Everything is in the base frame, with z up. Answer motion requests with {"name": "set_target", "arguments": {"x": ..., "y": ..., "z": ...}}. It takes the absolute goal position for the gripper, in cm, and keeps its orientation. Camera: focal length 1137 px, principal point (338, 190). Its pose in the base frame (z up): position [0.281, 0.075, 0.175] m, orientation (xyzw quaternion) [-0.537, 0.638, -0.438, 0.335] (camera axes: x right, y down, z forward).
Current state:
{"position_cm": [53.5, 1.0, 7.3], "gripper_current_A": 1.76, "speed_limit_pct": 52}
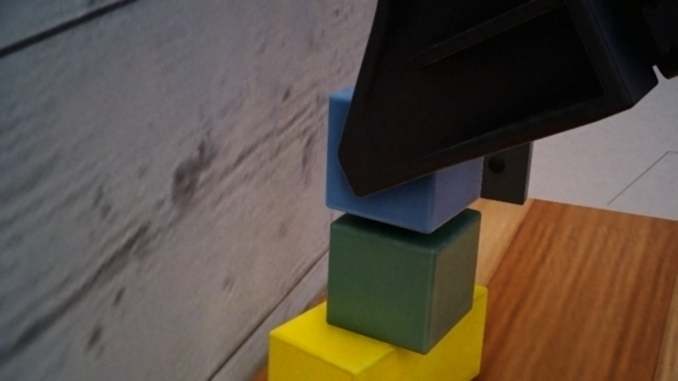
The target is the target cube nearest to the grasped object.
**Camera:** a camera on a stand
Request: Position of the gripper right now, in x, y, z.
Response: [53.5, 1.0, 7.3]
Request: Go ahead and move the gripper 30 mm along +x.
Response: {"name": "set_target", "arguments": {"x": 56.5, "y": 1.0, "z": 7.3}}
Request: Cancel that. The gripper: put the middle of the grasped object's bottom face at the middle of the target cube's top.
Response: {"name": "set_target", "arguments": {"x": 53.6, "y": 0.9, "z": 6.9}}
